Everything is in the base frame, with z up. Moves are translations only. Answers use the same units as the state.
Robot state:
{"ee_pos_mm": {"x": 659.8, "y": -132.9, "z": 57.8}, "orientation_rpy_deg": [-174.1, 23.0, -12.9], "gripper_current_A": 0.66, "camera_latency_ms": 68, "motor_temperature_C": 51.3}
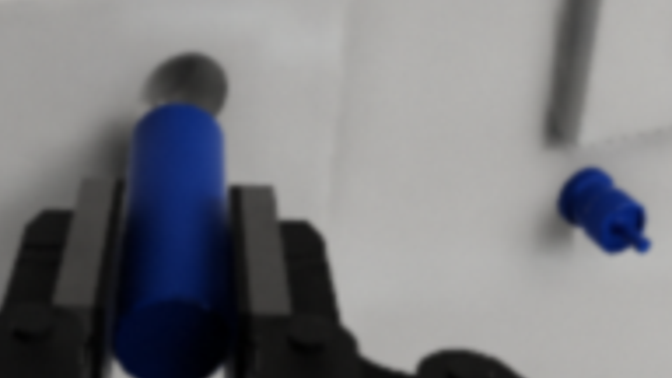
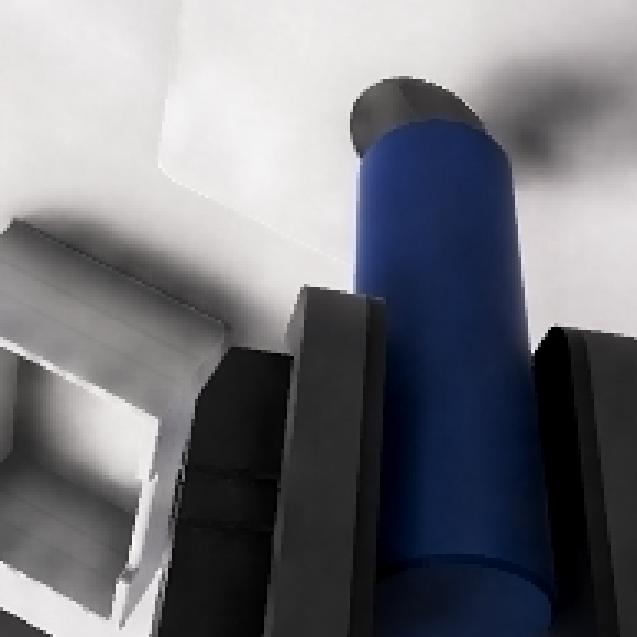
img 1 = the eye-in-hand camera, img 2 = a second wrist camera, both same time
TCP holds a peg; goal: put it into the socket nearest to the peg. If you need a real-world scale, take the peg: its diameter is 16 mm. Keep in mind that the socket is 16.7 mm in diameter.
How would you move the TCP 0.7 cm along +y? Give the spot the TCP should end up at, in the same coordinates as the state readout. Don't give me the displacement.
{"x": 659.8, "y": -125.9, "z": 57.8}
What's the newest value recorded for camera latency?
68 ms
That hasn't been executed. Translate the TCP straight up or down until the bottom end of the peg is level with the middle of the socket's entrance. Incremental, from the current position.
{"x": 0.0, "y": 0.0, "z": -8.0}
